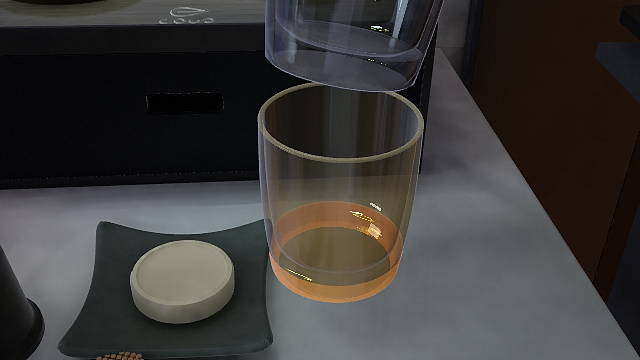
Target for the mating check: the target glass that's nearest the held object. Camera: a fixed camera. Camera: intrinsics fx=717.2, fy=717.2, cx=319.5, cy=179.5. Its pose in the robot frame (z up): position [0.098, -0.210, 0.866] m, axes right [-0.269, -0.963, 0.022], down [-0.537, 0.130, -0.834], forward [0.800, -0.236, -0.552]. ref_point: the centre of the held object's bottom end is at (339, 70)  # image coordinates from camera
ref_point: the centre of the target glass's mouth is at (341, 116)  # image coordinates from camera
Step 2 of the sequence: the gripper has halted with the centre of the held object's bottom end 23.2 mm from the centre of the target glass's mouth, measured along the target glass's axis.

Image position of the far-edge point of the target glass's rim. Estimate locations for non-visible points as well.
(342, 82)

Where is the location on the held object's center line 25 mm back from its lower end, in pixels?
(351, 9)

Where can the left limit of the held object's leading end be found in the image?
(265, 56)

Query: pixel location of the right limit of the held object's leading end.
(413, 83)

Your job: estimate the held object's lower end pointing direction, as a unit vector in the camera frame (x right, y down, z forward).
[-0.18, 0.91, 0.37]

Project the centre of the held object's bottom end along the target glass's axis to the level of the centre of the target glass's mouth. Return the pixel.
(337, 119)

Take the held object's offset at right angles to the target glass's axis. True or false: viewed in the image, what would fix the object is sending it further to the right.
True

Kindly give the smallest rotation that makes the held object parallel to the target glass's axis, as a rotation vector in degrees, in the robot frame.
[-12, -9, 0]

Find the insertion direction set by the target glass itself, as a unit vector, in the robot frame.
[0.00, 0.00, -1.00]

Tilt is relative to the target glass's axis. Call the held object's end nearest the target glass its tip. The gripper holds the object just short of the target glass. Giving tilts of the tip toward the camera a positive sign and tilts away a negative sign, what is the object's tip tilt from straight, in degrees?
+12°

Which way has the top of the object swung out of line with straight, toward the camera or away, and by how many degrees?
Away from the camera, 12°

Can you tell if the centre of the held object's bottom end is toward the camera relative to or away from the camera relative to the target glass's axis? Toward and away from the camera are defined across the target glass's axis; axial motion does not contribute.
Toward

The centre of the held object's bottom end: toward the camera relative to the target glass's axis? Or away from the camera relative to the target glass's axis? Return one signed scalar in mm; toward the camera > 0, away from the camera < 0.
+3.0

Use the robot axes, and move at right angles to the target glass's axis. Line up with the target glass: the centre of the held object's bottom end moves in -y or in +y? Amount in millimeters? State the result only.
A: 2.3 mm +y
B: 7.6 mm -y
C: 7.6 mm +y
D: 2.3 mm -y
D
